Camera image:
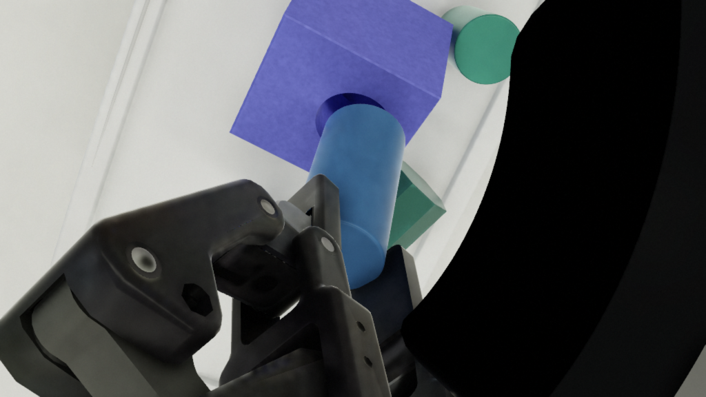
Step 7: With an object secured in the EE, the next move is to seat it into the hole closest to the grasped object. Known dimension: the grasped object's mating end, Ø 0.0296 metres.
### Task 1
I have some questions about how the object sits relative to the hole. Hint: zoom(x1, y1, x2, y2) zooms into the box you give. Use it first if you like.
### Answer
zoom(190, 0, 470, 280)
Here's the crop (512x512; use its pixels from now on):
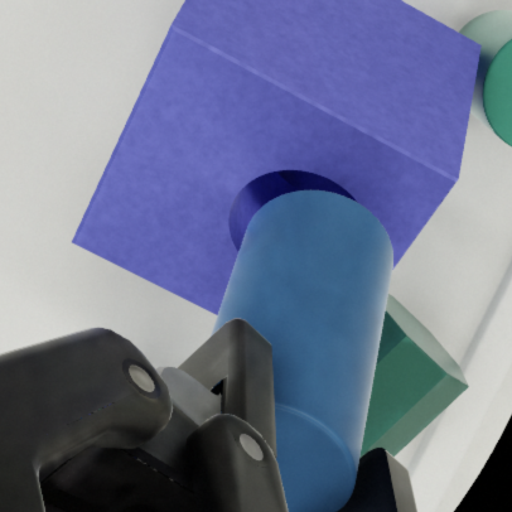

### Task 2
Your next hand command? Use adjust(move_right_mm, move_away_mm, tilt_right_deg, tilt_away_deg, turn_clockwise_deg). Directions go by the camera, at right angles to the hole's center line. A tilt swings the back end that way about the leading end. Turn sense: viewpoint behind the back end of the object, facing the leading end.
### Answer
adjust(-5.1, 12.0, -1, 1, 0)

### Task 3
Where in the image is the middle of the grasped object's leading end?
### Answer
(318, 252)

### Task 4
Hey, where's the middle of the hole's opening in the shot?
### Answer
(298, 231)

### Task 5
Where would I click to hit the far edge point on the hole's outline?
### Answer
(282, 284)

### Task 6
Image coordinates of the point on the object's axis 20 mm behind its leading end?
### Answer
(302, 315)

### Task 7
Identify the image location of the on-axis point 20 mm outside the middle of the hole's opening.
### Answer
(280, 288)

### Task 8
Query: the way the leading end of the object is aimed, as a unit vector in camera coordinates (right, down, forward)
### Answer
[0.16, -0.65, 0.74]

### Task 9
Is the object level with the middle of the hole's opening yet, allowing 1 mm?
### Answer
No

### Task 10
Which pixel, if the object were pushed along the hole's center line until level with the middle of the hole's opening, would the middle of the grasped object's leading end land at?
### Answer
(335, 194)
